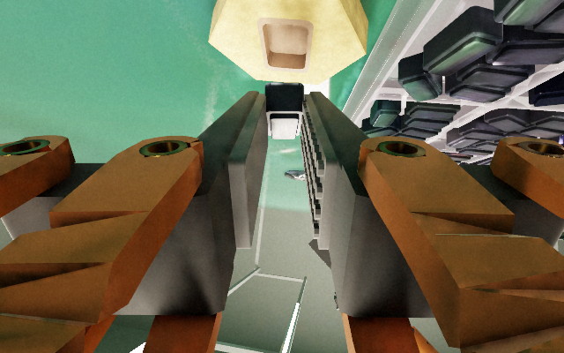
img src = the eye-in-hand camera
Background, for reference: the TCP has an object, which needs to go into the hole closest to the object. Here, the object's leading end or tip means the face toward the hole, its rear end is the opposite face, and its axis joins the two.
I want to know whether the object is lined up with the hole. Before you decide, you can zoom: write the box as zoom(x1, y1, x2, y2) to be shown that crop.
zoom(200, 0, 410, 210)
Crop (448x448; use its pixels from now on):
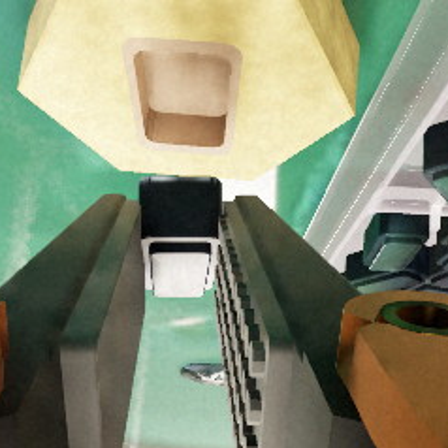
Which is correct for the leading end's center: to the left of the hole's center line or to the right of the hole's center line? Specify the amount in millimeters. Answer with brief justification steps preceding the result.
Leading end at (179, 211), hole at (183, 104)
Gap along the axis ≈ 25.7 mm
Pushed straight in, it lands at (192, 88)
Its miss has a component of 7.4 px right
Scale that way ≈ 4.97 px/mm
Offset = 7.4 / 4.97 = 1.5 mm
=> Right, 1.5 mm
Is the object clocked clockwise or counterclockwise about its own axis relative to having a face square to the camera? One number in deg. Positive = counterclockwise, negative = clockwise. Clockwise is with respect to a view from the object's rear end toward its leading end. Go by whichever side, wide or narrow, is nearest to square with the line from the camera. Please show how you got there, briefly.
Across its leading end, its midline runs from (140, 211) to (217, 211)
Square to the camera, that would run from (141, 211) to (217, 211)
So it's rolled about 1° clockwise
=> -1
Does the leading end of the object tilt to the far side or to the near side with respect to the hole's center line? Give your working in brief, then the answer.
If it were straight, the object would be seen about 66° from end-on
It's seen about 64° from end-on
Its rear end leans 66 - 64 = 2° to the near side, so its leading end points to the far side
=> Far side
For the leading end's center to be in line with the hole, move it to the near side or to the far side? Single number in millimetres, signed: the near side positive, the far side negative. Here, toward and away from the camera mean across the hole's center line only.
-5.7
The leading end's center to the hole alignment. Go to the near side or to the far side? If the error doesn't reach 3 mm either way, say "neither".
Far side
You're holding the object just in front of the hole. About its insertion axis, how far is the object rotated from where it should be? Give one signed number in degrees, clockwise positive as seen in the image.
+3°
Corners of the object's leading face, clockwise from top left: (137, 174), (223, 174), (211, 240), (143, 240)
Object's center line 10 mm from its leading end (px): (179, 261)
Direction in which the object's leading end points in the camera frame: [0.00, -0.98, 0.18]
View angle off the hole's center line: 57 degrees
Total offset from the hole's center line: 5.9 mm
